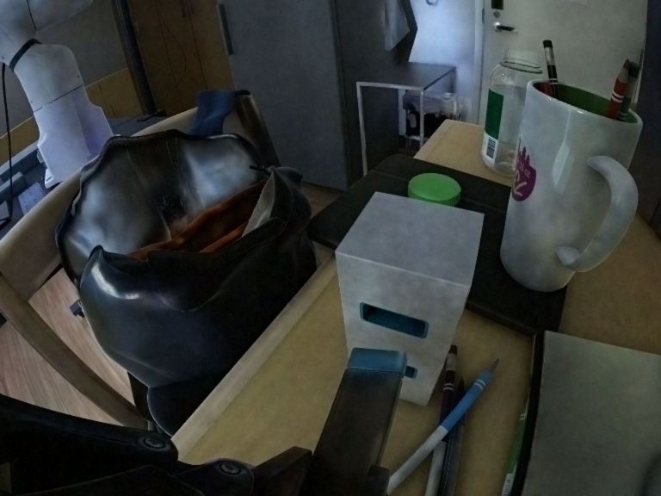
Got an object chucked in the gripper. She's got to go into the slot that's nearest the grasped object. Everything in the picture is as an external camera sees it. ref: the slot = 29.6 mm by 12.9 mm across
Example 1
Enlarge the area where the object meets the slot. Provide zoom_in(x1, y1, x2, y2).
zoom_in(220, 226, 490, 496)
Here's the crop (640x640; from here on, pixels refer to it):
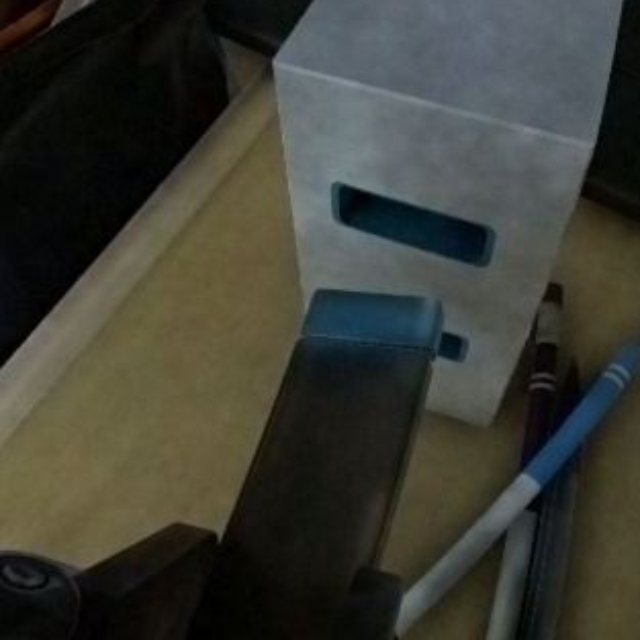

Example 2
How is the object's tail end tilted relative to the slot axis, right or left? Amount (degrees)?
7.3° right

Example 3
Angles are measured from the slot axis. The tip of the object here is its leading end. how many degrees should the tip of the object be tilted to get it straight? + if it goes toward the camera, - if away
+3.2°

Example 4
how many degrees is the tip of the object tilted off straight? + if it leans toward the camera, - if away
-3.2°

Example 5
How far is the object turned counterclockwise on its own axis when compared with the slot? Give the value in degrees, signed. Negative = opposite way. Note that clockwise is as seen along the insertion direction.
13.2

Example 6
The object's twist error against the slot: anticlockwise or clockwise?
The twist error is anticlockwise.

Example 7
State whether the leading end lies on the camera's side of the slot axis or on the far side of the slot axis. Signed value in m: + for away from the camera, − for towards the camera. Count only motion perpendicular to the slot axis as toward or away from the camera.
0.0003

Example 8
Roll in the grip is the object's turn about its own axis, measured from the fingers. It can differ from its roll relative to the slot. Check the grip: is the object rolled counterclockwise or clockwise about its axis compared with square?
Counterclockwise

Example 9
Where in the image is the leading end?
[380, 300]

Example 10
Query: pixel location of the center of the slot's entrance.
[410, 226]

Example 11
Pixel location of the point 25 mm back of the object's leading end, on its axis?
[342, 425]

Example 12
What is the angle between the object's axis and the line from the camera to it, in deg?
59.7

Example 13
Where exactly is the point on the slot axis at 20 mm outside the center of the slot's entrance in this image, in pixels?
[371, 312]

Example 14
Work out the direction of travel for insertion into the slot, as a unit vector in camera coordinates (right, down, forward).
[0.45, -0.63, 0.63]

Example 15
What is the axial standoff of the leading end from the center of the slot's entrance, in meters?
0.0169

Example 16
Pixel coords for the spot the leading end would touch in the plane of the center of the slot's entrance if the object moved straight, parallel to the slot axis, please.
[412, 228]
